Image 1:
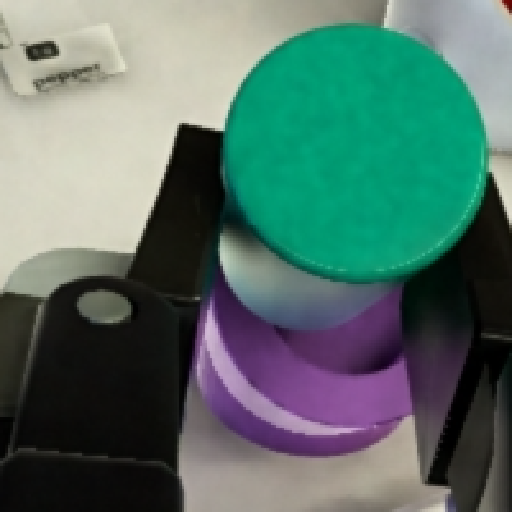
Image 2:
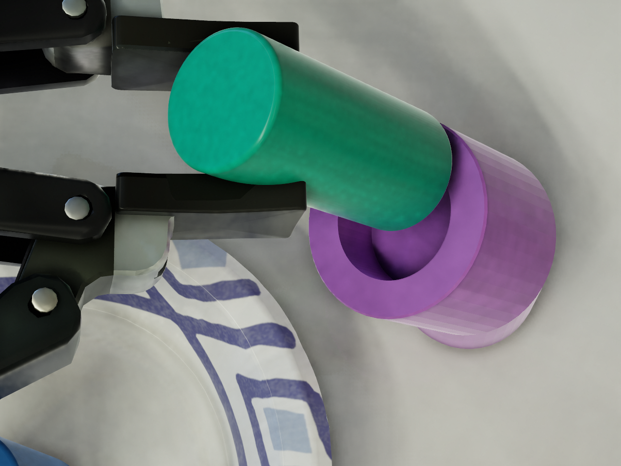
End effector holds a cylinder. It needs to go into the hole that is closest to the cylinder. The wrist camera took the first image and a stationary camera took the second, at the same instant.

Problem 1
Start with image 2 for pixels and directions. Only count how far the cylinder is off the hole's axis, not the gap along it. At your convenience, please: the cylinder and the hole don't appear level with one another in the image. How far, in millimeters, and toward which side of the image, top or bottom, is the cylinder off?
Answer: Toward the top, 10.2 mm
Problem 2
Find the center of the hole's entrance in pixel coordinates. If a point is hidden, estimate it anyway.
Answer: [392, 215]
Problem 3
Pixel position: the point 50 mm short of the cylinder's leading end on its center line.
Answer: [256, 113]
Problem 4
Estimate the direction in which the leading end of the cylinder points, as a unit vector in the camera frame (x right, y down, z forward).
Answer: [0.61, 0.18, 0.77]
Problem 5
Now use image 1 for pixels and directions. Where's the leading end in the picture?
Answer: [306, 245]
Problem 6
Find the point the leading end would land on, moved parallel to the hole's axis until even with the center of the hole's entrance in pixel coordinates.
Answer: [303, 249]
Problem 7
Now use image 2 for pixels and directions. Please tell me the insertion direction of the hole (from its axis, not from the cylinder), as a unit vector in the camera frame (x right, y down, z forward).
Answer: [0.56, 0.16, 0.81]
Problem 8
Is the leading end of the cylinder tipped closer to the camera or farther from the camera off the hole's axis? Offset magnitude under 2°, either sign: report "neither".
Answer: closer
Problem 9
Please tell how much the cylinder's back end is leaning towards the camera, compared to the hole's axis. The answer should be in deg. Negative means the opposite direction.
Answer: -3.8
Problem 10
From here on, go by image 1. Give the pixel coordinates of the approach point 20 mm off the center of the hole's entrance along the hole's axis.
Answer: [376, 261]
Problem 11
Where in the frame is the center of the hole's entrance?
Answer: [353, 286]
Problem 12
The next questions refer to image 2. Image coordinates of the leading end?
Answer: [399, 169]
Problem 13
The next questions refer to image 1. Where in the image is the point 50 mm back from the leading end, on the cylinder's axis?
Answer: [346, 171]
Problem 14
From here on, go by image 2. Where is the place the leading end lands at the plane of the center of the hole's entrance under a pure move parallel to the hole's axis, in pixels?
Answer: [407, 173]
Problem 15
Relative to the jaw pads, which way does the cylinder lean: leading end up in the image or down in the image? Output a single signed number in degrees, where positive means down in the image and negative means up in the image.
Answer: 0.0
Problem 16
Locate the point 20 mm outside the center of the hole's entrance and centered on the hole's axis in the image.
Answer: [345, 199]
